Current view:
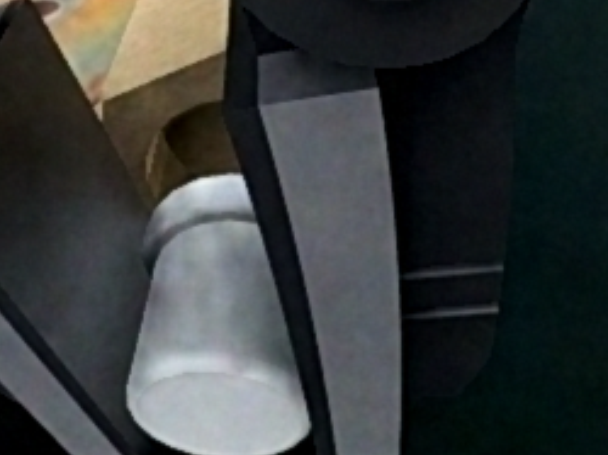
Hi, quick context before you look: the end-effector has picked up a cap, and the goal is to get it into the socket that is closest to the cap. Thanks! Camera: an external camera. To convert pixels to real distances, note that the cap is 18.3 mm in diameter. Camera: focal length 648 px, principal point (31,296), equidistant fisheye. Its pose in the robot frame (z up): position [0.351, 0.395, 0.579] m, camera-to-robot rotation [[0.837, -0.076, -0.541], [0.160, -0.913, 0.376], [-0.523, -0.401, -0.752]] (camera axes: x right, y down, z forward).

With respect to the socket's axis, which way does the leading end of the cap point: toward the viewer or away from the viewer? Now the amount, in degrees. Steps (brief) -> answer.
If it were straight, the cap would be seen about 47° from end-on
It's seen about 45° from end-on
Its tail end leans 47 - 45 = 2° toward the viewer, so its leading end points away from the viewer
Answer: Away, 2°
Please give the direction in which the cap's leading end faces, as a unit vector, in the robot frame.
[-0.03, 0.96, -0.29]
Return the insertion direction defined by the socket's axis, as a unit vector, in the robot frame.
[0.00, 0.96, -0.27]
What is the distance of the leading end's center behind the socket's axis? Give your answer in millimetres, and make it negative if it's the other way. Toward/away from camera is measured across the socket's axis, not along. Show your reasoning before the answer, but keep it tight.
Leading end at (240,246), socket at (241,180)
Gap along the axis ≈ 13.0 mm
Pushed straight in, it lands at (249,161)
Its miss has a component of 19.9 px toward the viewer
Scale that way ≈ 6.83 px/mm
Offset = 19.9 / 6.83 = 2.9 mm
Answer: -2.9
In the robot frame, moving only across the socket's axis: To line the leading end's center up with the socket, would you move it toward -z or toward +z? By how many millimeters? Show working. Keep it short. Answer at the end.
Move to the right ≈ -0.7 mm, along [0.94, -0.09, -0.33]
Move away from the viewer ≈ 2.9 mm, along [-0.34, -0.25, -0.91]
z: -0.7 × -0.33 + 2.9 × -0.91 = -2.4 mm
Answer: -z, 2.4 mm
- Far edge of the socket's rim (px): (233,246)
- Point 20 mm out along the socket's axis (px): (222,322)
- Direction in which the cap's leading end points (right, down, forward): [0.28, -0.76, 0.59]
